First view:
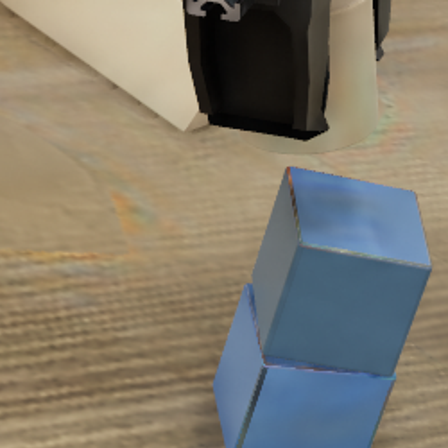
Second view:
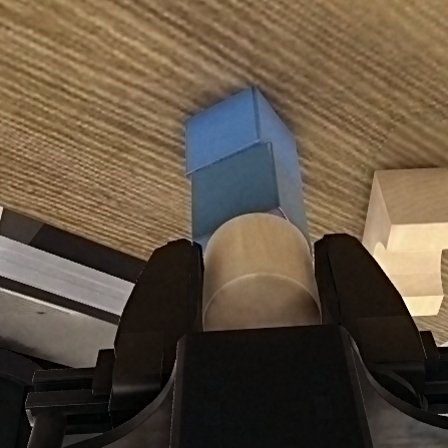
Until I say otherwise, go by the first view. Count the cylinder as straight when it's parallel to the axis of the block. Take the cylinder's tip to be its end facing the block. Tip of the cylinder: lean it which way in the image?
Left
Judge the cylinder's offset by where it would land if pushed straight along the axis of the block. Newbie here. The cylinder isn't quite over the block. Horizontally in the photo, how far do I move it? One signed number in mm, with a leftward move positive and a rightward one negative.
-16 mm
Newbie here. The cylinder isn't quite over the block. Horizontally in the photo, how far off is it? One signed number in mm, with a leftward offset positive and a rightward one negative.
+16 mm
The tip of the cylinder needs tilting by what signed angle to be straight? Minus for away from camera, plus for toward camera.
-2°
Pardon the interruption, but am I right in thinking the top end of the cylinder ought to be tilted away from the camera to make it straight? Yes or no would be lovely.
No
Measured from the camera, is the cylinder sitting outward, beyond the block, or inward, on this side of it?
Outward
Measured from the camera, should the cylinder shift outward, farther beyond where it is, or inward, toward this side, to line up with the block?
Inward
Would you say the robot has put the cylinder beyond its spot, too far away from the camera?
Yes
